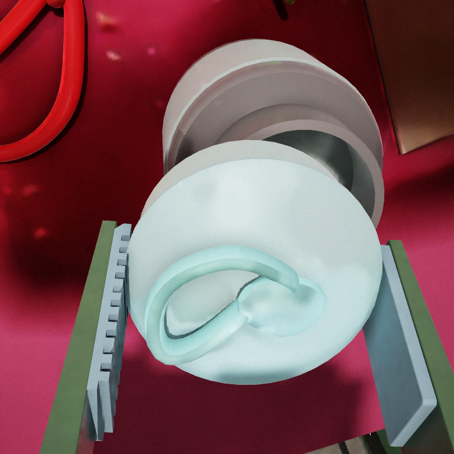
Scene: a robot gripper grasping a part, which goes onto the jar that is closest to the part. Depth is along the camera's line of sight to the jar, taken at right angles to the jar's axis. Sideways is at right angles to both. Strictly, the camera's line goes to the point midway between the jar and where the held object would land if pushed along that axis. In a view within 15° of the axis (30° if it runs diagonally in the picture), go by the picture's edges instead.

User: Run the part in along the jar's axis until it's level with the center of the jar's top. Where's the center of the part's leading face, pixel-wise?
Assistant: [241, 227]
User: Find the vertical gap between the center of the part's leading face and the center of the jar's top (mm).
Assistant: 11.4
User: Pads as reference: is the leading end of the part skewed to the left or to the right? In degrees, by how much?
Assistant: 0°
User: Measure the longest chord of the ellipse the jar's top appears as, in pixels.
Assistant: 185
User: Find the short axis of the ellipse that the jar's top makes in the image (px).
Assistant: 161
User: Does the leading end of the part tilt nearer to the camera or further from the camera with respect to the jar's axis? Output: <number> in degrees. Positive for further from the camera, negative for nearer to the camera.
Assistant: 3
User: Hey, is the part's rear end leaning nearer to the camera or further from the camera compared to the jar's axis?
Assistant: nearer
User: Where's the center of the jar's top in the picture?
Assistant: [295, 209]
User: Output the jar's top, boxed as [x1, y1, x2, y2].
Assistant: [204, 119, 384, 285]
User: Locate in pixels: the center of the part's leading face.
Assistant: [246, 244]
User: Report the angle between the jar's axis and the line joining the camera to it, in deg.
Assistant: 29
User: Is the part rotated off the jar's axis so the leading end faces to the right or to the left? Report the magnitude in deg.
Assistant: 3° right
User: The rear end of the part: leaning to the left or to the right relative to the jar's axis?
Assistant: left
